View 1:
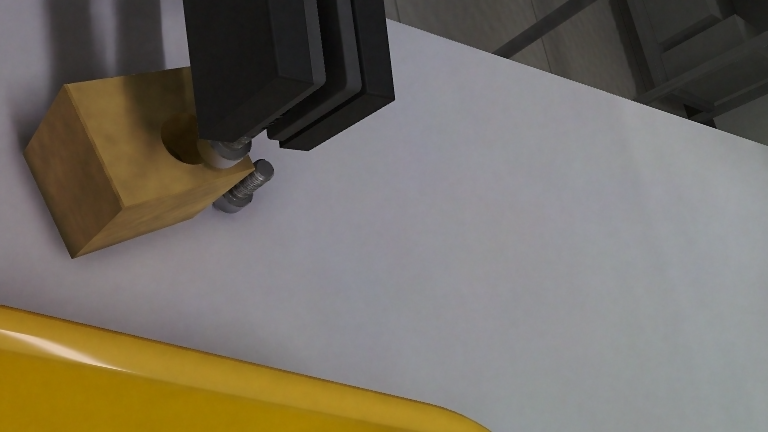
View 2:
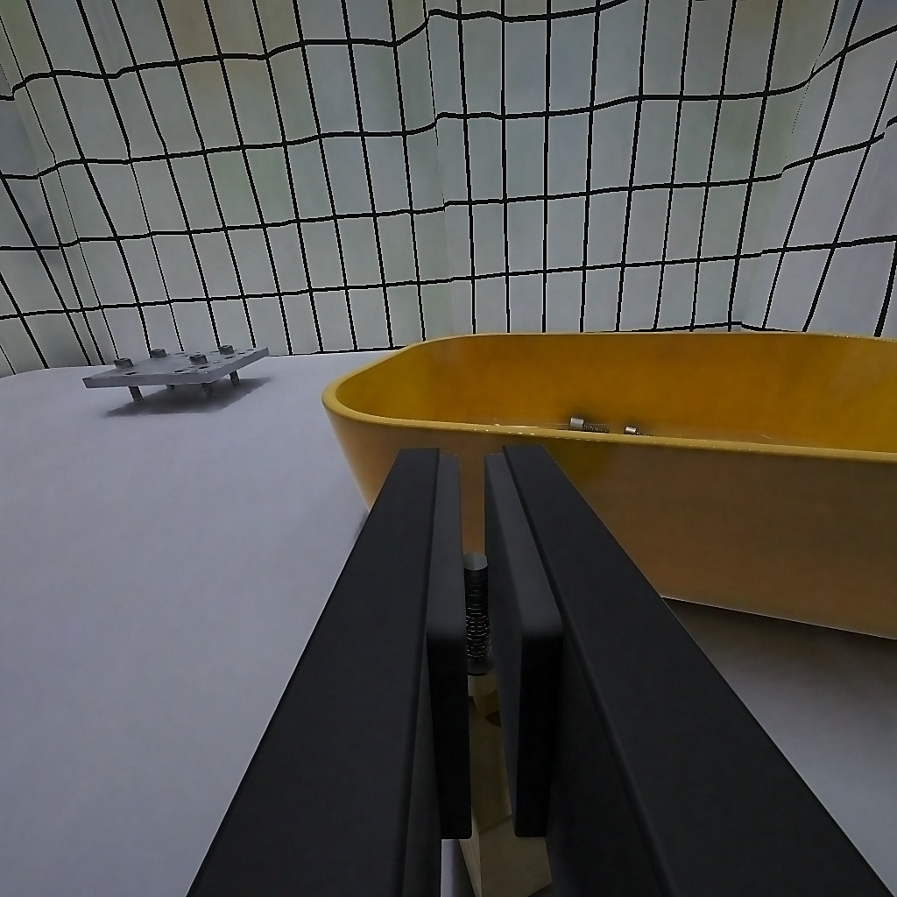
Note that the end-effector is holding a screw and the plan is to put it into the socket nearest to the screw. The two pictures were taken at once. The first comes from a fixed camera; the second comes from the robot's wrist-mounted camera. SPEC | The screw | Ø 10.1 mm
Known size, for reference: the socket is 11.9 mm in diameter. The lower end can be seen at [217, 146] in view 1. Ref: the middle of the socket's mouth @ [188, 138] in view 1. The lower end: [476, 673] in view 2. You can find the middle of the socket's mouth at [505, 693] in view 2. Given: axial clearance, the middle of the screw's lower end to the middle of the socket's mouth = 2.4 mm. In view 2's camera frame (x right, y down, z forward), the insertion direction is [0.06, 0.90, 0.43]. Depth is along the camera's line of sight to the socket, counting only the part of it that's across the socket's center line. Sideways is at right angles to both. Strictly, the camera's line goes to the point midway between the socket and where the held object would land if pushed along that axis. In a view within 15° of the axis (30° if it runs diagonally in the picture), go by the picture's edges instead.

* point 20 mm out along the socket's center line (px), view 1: [232, 94]
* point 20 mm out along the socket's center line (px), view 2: [506, 617]
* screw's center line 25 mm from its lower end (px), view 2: [474, 565]
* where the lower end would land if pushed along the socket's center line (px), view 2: [476, 681]
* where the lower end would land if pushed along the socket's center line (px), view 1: [212, 151]

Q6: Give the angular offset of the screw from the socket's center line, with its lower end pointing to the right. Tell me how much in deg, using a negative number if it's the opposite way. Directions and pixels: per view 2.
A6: -1

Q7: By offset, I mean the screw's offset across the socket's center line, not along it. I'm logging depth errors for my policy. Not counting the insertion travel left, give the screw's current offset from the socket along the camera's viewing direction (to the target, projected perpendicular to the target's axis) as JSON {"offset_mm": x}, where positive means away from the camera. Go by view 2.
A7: {"offset_mm": 2.0}

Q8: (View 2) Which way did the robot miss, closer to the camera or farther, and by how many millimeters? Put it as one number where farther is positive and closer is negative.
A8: +2.0 mm

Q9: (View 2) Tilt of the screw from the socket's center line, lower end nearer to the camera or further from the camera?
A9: nearer

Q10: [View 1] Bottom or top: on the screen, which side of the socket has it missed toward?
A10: bottom

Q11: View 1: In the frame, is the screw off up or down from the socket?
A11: down
